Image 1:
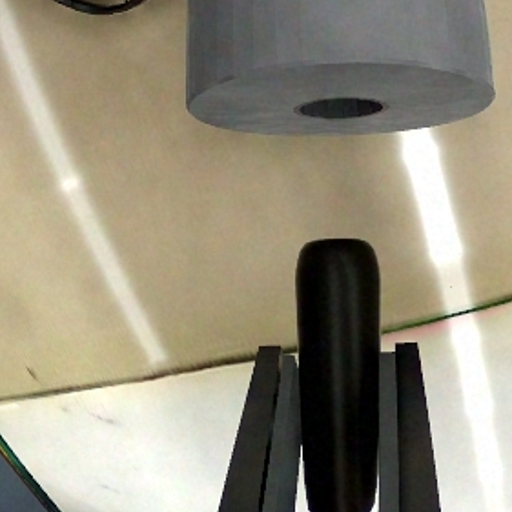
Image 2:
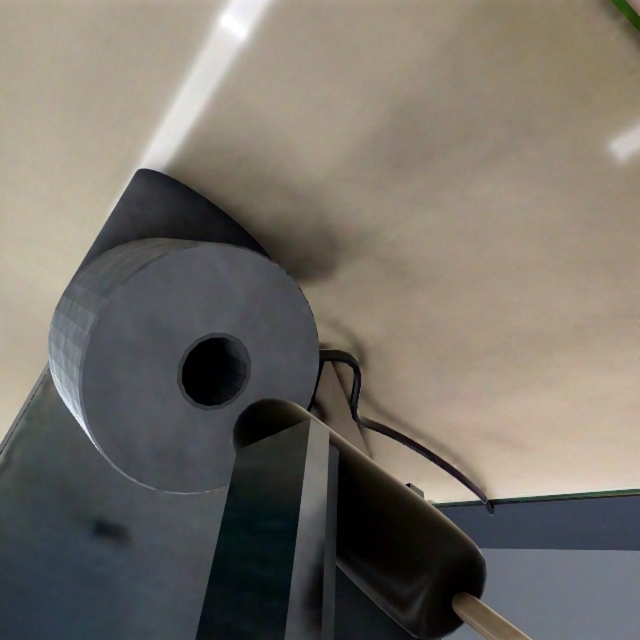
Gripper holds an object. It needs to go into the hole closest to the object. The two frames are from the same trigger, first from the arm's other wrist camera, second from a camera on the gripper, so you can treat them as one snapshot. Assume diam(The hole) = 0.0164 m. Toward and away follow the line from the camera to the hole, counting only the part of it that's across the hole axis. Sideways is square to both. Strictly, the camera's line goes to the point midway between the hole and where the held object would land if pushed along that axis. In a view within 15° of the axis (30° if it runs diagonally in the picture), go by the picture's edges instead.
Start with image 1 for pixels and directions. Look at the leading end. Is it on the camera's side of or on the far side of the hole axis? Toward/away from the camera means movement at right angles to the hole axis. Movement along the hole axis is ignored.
Camera's side

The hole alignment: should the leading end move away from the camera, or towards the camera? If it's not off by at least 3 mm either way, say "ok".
Away

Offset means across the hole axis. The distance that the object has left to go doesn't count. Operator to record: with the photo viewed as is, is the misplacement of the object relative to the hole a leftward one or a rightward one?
Leftward

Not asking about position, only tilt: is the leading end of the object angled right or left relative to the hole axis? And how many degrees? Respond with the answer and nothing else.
0°

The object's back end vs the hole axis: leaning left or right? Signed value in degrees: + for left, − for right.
0

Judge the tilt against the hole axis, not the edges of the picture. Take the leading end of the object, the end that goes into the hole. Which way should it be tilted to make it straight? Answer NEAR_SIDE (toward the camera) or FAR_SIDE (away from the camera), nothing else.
NEAR_SIDE

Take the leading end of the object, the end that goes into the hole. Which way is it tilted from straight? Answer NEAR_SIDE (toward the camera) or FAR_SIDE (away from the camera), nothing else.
FAR_SIDE

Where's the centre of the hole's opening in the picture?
(341, 109)

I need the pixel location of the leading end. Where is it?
(336, 240)

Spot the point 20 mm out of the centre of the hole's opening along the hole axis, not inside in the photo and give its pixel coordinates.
(345, 210)

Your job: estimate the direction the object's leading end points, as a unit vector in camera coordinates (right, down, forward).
[-0.02, -1.00, 0.04]

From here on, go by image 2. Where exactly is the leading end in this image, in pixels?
(260, 427)

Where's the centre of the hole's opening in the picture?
(215, 371)

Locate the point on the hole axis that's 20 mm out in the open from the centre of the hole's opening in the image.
(255, 393)

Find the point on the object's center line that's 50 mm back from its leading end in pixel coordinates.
(436, 581)

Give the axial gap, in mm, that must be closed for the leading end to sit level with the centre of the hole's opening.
26 mm

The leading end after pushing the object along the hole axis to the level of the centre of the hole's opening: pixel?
(207, 393)

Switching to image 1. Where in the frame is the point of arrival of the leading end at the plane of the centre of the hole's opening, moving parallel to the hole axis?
(331, 103)
